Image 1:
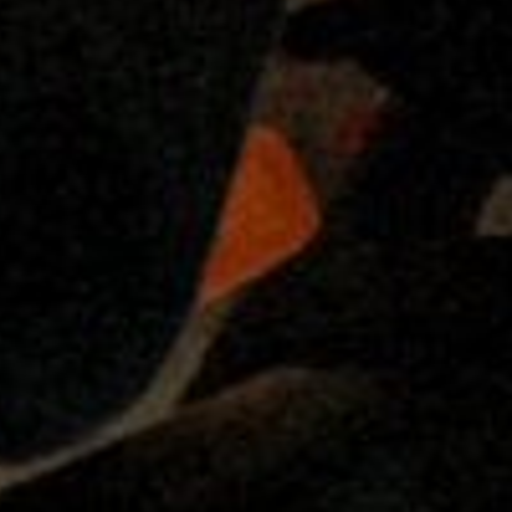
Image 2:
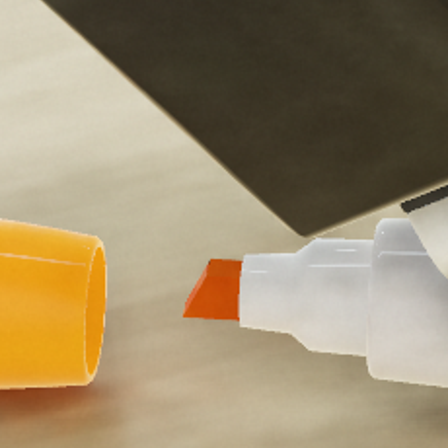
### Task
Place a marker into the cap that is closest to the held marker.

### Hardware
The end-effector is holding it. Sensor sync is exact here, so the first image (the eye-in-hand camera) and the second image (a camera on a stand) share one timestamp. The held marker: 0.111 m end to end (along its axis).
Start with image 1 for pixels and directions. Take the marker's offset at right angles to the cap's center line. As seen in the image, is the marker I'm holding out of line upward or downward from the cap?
upward
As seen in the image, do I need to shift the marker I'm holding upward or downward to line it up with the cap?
downward
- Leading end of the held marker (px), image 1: [341, 140]
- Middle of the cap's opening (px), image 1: [287, 181]
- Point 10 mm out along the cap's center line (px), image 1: [361, 147]
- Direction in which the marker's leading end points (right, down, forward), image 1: [-0.89, 0.42, 0.19]
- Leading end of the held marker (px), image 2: [184, 295]
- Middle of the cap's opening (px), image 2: [94, 310]
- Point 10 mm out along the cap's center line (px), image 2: [193, 317]
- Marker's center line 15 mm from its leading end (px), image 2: [333, 304]
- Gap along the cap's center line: 8.7 mm
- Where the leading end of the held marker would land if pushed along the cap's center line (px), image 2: [98, 289]
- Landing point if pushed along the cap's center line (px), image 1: [276, 171]
